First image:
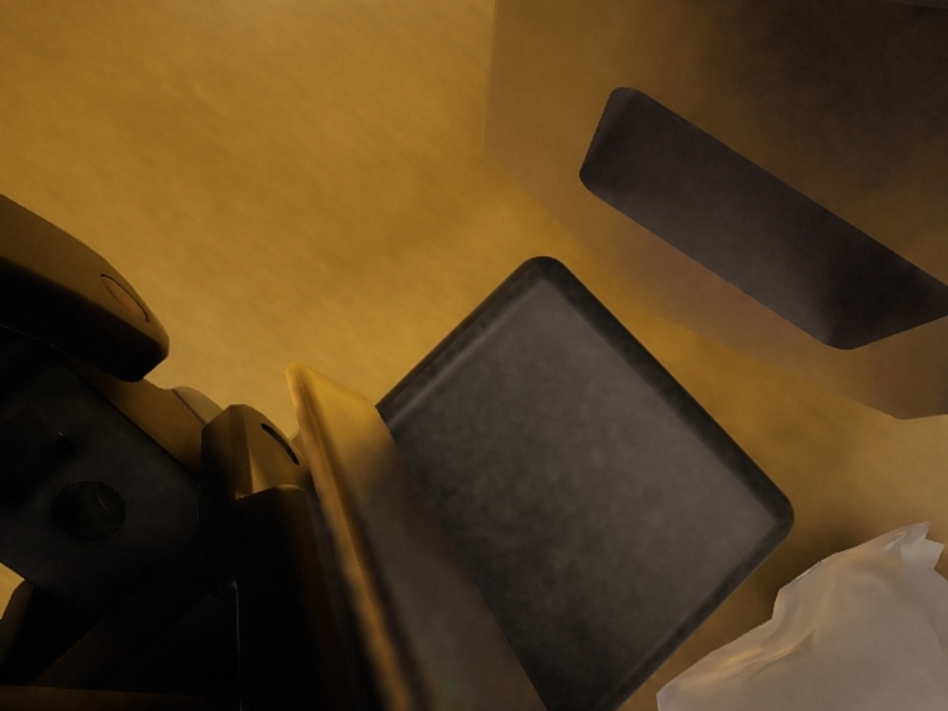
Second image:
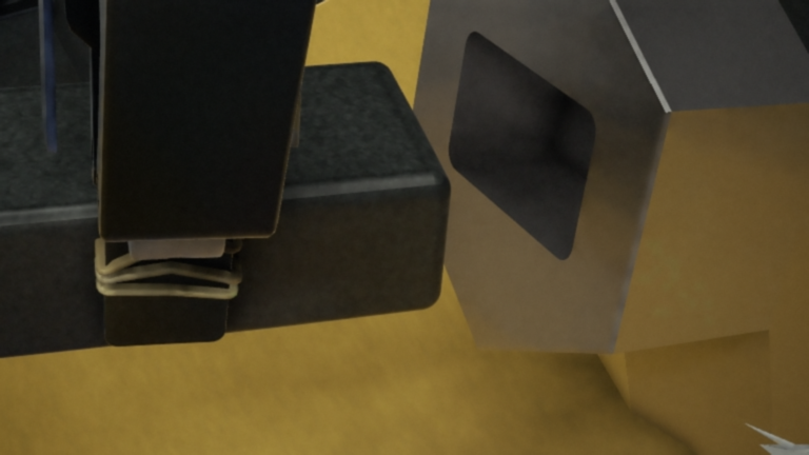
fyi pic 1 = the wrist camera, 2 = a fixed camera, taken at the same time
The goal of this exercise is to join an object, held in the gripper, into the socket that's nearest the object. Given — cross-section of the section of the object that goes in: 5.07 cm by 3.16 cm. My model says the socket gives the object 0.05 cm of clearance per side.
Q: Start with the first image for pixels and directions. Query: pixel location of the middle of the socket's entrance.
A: (743, 233)

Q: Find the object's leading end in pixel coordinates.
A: (651, 377)

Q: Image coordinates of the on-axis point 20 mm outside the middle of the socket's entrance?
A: (671, 347)

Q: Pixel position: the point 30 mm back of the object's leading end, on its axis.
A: (505, 521)

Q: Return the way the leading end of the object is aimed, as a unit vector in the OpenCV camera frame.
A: [0.72, -0.70, 0.03]

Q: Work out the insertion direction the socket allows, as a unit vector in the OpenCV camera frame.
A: [0.56, -0.81, 0.16]

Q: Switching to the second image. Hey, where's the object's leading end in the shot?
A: (416, 179)

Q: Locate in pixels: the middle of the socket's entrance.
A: (516, 141)

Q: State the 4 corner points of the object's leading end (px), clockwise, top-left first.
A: (391, 59), (457, 183), (444, 308), (382, 176)

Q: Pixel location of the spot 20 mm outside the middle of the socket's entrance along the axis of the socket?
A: (434, 147)

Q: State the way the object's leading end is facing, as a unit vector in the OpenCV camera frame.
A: [0.96, -0.10, 0.26]

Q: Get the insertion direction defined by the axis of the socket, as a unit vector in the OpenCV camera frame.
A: [0.88, -0.09, 0.47]

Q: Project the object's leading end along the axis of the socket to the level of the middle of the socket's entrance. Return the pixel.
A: (513, 171)

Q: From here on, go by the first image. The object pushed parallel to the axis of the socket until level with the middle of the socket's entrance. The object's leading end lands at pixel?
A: (732, 251)

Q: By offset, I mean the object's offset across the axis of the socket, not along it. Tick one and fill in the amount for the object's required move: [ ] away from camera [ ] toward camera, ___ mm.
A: Toward camera, 7 mm

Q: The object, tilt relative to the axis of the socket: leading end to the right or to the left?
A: Right

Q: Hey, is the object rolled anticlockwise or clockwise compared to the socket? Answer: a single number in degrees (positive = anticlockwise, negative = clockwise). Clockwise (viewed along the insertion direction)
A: -6.6

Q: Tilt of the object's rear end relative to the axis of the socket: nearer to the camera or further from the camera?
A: Further

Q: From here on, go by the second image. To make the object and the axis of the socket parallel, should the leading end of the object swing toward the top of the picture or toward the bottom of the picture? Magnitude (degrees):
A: Down, 0.6 degrees

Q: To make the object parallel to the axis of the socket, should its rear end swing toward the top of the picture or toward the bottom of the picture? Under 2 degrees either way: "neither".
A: neither
